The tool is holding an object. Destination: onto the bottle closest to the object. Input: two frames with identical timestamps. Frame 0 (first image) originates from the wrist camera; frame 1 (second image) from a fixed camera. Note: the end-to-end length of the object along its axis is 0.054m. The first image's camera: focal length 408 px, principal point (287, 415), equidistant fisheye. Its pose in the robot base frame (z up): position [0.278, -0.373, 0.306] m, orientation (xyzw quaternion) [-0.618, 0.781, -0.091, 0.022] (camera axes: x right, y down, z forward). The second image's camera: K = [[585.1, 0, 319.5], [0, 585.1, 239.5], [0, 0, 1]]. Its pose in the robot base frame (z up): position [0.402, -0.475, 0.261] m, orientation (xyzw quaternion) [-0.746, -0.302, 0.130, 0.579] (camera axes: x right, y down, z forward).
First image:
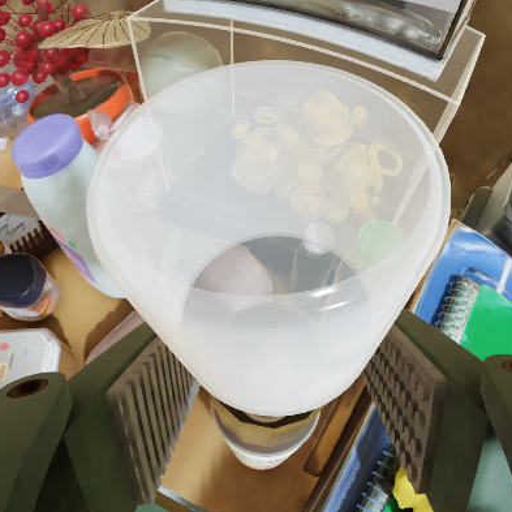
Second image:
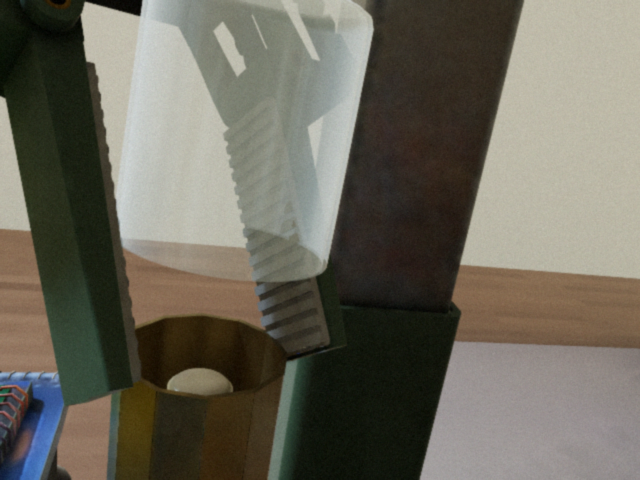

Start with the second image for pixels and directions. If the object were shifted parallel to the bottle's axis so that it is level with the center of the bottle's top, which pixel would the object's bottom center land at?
(210, 357)

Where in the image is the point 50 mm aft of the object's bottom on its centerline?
(261, 12)

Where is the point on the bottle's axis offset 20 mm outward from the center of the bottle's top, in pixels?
(212, 273)

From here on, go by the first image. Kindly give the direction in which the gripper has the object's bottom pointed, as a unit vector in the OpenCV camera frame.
[0.00, 0.14, 0.99]

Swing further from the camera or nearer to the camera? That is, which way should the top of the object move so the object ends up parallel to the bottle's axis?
Further

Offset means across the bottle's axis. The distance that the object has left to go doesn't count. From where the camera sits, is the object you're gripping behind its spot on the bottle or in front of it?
Behind

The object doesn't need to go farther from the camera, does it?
No, it doesn't.

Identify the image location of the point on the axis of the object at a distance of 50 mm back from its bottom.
(266, 170)

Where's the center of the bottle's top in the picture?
(270, 364)

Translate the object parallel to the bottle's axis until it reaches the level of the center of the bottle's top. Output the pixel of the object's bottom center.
(271, 354)

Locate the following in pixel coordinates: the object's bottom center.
(276, 316)

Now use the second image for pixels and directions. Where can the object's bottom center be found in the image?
(222, 246)

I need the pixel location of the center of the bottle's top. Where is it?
(204, 350)

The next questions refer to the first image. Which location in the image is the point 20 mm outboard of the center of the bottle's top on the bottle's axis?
(273, 341)

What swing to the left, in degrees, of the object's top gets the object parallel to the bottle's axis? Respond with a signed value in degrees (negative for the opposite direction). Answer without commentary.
-4

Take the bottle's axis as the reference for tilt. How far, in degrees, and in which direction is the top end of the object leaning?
4° to the left

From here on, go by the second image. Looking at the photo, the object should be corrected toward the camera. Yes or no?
No

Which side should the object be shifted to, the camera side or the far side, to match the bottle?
The far side, 3.0 mm.
